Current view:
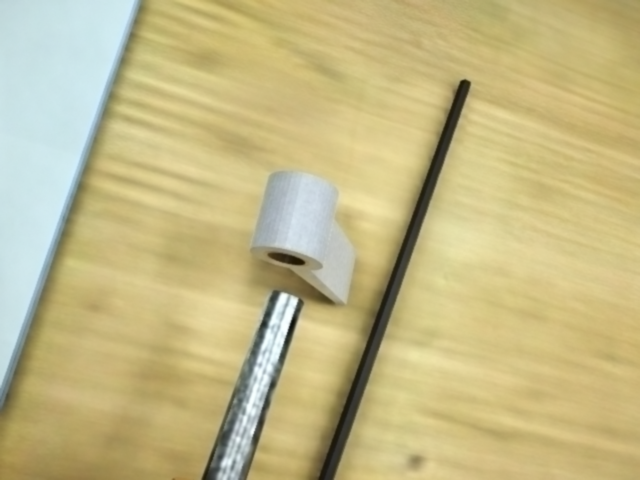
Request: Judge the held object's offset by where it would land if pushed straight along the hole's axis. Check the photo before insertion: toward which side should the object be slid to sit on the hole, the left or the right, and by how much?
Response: The left, 2.5 mm
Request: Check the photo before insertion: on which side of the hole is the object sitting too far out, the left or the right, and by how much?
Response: The right, 2.5 mm
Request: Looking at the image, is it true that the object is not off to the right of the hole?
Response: No
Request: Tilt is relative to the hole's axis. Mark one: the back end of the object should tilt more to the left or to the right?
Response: right
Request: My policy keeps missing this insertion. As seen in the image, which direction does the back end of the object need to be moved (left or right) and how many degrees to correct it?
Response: Right, 6 degrees
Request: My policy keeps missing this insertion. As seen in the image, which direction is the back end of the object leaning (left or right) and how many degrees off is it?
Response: Left, 6 degrees
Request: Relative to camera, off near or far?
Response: Near
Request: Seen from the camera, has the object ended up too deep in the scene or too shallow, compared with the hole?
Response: Too shallow
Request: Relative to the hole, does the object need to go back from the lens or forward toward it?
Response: Back from the lens, 2.1 mm.
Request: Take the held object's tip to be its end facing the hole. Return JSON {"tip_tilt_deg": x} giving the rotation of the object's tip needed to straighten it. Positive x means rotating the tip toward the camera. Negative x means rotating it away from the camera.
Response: {"tip_tilt_deg": 6}
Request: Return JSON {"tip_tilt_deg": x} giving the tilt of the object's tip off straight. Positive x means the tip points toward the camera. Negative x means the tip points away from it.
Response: {"tip_tilt_deg": -6}
